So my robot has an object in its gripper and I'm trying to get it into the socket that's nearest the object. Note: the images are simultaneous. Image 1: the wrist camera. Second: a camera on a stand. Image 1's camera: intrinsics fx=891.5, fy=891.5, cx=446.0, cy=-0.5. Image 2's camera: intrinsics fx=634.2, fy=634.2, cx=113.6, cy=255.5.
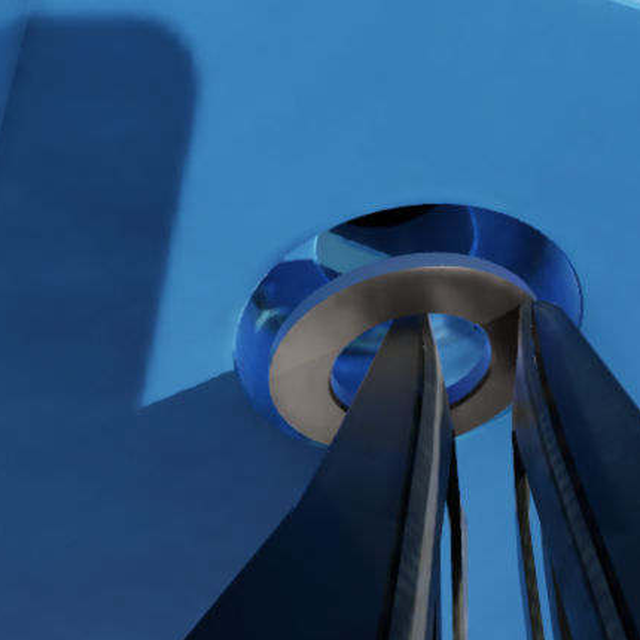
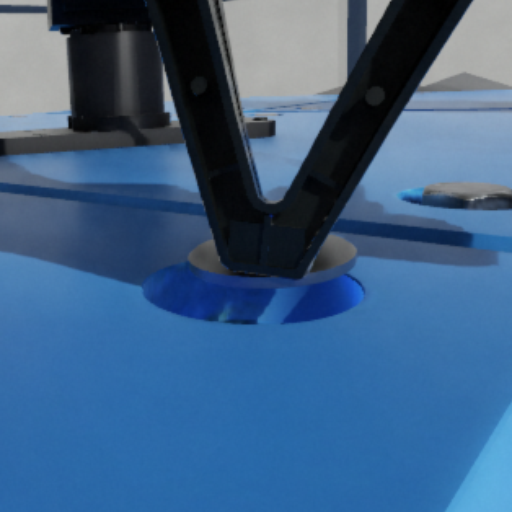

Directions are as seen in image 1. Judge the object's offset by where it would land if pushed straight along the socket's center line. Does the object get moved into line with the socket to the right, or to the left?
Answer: right
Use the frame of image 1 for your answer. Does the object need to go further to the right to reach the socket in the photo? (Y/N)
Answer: Y
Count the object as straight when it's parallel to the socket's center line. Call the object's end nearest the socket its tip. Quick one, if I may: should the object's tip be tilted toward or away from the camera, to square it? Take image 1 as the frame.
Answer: Away
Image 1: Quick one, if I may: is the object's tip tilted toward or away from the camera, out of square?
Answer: Toward
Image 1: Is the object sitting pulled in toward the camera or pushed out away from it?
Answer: Pulled in toward the camera, 4 mm.
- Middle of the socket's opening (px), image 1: (414, 339)
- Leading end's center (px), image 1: (408, 349)
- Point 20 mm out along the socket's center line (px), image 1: (444, 507)
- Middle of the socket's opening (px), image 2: (249, 285)
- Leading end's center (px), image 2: (270, 262)
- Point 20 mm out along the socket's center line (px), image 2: (250, 178)
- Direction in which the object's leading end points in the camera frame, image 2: [0.11, 0.96, 0.26]
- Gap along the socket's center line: 4 mm
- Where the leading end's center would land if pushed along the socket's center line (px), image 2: (269, 284)
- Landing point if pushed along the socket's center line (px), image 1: (403, 318)
